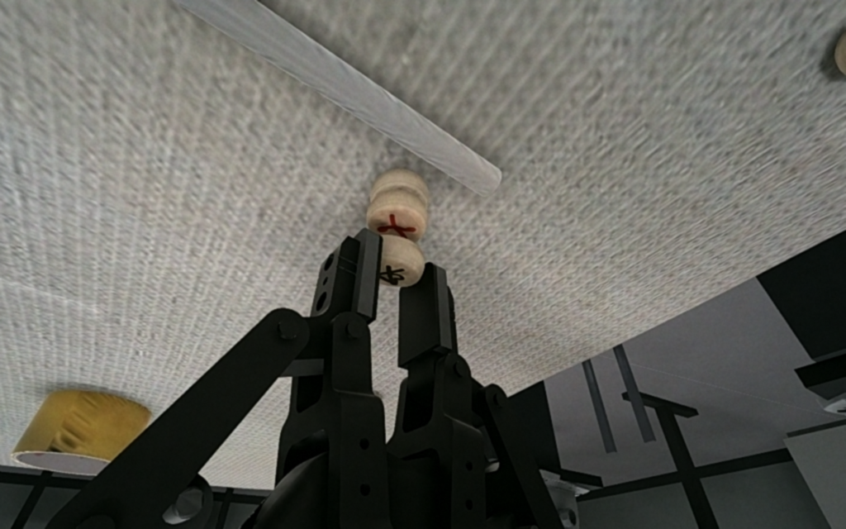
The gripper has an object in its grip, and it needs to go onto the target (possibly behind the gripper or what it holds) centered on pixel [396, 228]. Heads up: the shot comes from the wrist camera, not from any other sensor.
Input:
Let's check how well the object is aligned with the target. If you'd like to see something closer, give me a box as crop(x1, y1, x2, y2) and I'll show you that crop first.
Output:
crop(320, 190, 440, 310)
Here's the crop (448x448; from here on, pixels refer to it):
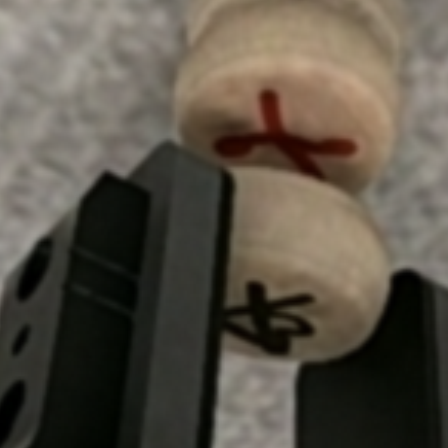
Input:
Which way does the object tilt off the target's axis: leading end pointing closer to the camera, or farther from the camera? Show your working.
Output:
If it were straight, the object would be seen about 48° from end-on
It's seen about 60° from end-on
Its back end leans 60 - 48 = 12° farther from the camera, so its leading end points closer to the camera
Answer: Closer
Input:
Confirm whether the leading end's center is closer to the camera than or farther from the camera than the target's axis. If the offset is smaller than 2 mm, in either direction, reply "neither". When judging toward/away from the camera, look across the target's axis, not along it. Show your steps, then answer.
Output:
Leading end at (278, 223), target at (286, 143)
Gap along the axis ≈ 8.8 mm
Pushed straight on, it lands at (282, 163)
Its miss has a component of 19.7 px farther from the camera
Scale that way ≈ 6.43 px/mm
Offset = 19.7 / 6.43 = 3.1 mm
Answer: Farther
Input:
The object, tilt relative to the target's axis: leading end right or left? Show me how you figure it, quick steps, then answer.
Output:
Leading end at (278, 223)
10 mm back along its center line: (261, 305)
If it were straight, that would be at (274, 296)
The difference has a component of 12.0 px left
At about 9.75 px/mm, that's 12.0 / 9.75 = 1.2 mm
Its back end leans asin(1.2 / 10) = 7° that way, so its leading end points right
Answer: Right
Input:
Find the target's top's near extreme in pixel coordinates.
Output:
(291, 62)
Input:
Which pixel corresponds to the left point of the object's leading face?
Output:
(169, 203)
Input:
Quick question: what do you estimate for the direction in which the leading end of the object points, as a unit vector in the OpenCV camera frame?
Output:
[0.14, -0.87, 0.48]
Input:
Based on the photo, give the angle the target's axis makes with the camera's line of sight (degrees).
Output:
45°
